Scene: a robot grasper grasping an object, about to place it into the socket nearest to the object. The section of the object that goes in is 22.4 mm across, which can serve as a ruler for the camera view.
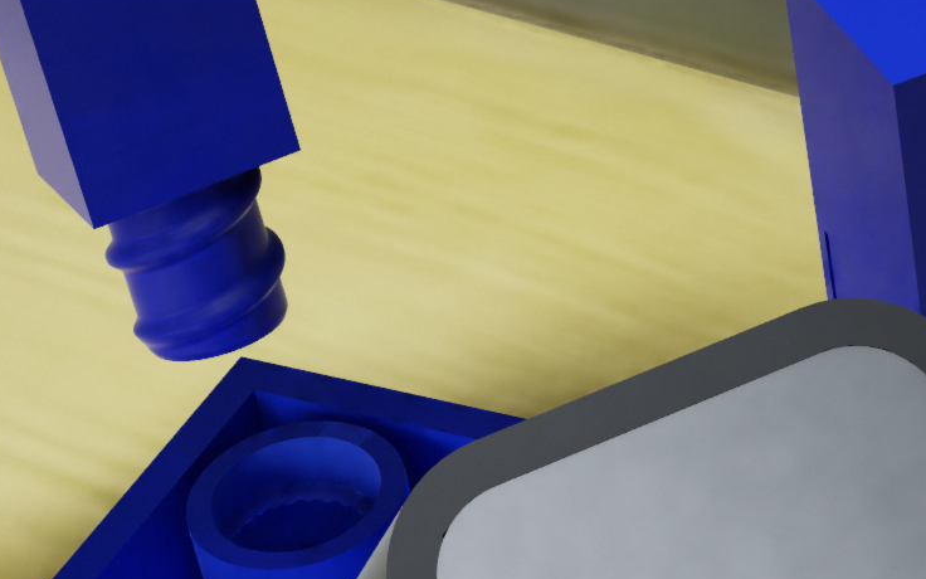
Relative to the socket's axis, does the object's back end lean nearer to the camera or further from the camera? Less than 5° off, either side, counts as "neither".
Further
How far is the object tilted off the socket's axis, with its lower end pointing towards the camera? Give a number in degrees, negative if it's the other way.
15
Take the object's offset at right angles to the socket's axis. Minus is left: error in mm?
-4 mm
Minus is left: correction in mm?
4 mm
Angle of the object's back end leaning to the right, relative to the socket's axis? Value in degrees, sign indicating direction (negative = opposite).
-2
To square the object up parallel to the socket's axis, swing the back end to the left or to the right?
Right
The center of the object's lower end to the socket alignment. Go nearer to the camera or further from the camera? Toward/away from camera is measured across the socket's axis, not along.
Nearer
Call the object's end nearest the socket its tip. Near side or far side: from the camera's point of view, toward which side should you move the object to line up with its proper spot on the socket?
Near side
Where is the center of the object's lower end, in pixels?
(217, 329)
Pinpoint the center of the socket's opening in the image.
(295, 493)
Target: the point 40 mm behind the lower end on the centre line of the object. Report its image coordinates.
(133, 59)
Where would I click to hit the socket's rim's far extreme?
(280, 441)
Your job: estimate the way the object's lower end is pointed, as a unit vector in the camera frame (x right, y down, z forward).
[0.26, 0.88, 0.39]
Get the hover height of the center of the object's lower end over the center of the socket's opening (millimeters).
30 mm
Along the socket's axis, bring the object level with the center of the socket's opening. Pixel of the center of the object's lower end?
(263, 492)
